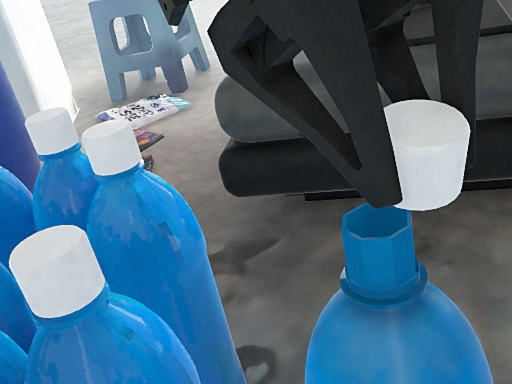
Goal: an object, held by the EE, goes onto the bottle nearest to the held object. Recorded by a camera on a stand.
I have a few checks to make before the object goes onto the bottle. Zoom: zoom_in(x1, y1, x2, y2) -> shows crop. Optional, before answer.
zoom_in(252, 60, 512, 320)
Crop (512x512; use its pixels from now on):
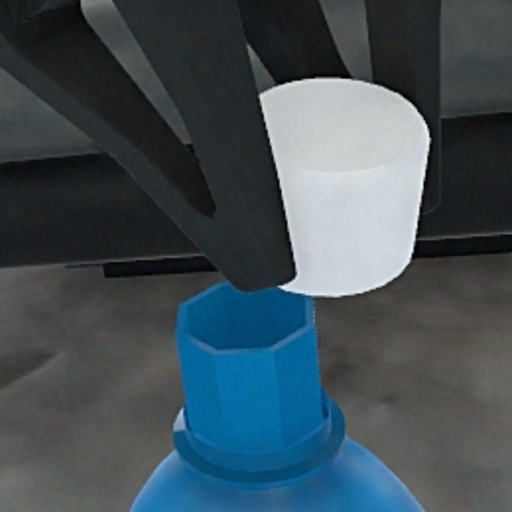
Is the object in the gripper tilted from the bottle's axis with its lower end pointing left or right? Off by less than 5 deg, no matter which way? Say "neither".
Left
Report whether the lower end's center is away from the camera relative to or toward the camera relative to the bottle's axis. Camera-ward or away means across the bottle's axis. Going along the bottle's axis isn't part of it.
Away
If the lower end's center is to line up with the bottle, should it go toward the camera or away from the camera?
Toward
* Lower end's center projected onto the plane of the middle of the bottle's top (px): (323, 285)
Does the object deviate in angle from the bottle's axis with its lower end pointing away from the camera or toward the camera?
Away
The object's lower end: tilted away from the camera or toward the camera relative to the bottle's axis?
Away
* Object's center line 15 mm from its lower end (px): (326, 168)
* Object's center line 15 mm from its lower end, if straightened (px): (314, 161)
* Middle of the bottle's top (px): (244, 315)
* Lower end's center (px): (320, 239)
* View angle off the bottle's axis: 58 deg
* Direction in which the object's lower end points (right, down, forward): [0.11, 0.77, 0.62]
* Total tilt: 12 deg
